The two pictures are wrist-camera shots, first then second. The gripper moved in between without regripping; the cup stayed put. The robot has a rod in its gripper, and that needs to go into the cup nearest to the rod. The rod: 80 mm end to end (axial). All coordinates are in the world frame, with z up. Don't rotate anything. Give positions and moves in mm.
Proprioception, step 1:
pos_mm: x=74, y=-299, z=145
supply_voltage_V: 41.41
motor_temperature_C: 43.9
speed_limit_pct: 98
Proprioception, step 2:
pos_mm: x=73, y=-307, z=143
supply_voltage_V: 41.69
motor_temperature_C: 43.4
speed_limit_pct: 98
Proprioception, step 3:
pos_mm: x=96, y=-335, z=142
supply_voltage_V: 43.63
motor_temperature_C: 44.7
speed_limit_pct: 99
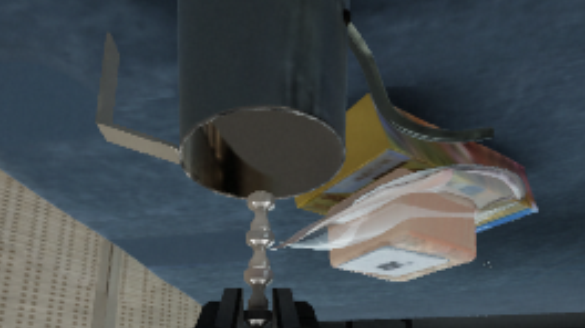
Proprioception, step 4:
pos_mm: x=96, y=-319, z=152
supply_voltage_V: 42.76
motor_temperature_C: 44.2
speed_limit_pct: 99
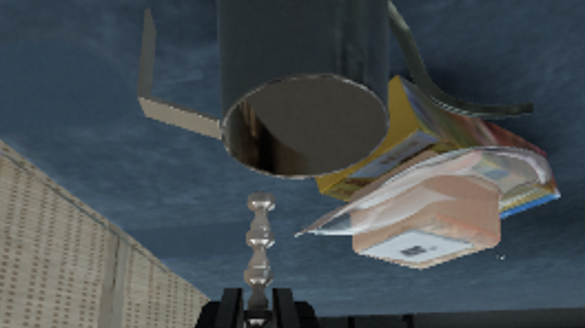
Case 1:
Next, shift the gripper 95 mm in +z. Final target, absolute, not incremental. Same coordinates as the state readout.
x=96, y=-319, z=247
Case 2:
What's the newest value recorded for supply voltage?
42.76 V
